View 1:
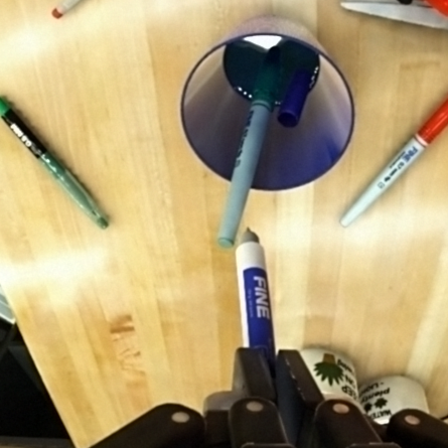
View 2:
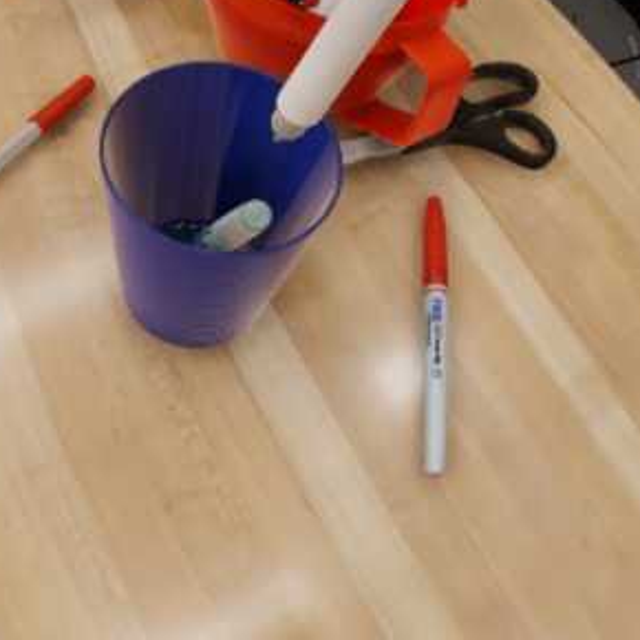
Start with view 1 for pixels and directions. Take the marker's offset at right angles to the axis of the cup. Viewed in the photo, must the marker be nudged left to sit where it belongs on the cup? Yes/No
No

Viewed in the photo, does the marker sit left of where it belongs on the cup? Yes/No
Yes

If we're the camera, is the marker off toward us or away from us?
away from us

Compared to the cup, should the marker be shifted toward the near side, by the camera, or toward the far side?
Toward the near side, 32.8 mm.

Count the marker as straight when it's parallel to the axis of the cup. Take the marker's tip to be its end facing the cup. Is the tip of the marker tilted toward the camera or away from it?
toward

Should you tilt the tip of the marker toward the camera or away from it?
away

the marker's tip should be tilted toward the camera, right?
no

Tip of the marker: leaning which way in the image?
Left

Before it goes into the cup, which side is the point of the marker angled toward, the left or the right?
It's angled toward the left.

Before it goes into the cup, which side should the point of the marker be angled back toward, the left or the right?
It should be angled back toward the right.
